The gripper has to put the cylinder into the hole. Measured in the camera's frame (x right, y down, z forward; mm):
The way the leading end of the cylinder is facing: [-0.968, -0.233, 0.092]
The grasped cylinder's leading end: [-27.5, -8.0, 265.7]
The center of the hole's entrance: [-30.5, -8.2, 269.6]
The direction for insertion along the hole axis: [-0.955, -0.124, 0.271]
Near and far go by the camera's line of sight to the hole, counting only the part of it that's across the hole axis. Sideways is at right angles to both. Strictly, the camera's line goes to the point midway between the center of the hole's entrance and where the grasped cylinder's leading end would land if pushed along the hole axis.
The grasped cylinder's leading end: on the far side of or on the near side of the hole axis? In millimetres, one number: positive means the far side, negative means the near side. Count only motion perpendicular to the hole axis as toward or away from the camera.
-2.9
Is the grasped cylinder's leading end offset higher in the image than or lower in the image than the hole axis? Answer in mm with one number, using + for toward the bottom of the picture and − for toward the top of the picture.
-0.2
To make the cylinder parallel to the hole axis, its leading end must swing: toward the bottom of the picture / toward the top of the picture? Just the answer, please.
down
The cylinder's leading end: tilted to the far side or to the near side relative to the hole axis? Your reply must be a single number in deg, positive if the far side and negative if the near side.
-10
